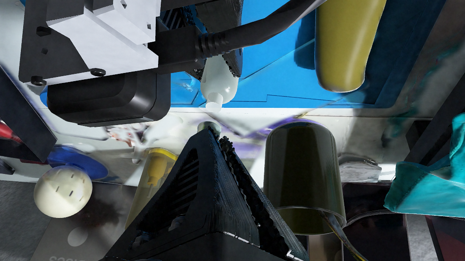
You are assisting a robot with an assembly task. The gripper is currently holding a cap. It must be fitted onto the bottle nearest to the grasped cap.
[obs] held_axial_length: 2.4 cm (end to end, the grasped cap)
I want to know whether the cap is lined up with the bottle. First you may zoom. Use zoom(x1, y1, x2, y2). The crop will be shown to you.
zoom(150, 70, 250, 170)
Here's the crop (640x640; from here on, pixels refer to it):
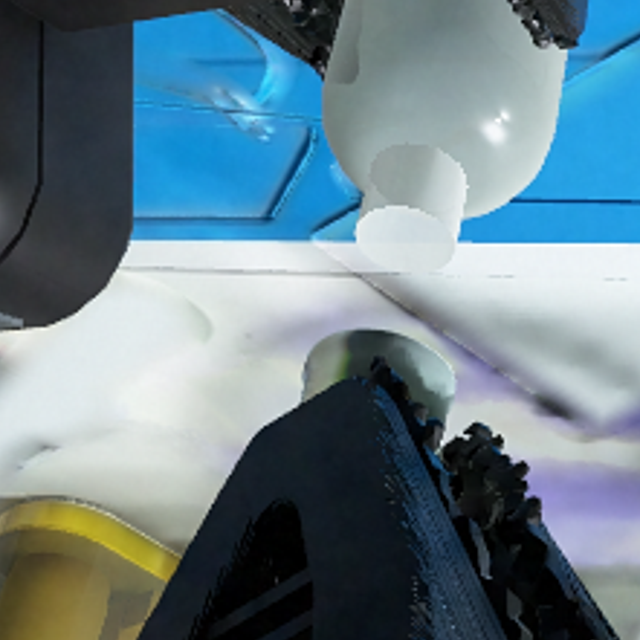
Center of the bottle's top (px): (405, 241)
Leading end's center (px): (380, 376)
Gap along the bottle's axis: 21.9 mm
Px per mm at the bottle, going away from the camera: 6.1
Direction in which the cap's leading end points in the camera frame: [0.12, -0.80, 0.59]
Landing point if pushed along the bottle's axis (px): (415, 209)
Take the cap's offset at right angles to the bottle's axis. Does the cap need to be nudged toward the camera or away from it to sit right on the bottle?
Away from it
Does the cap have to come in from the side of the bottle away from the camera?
No
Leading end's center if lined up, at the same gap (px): (369, 406)
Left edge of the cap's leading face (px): (304, 360)
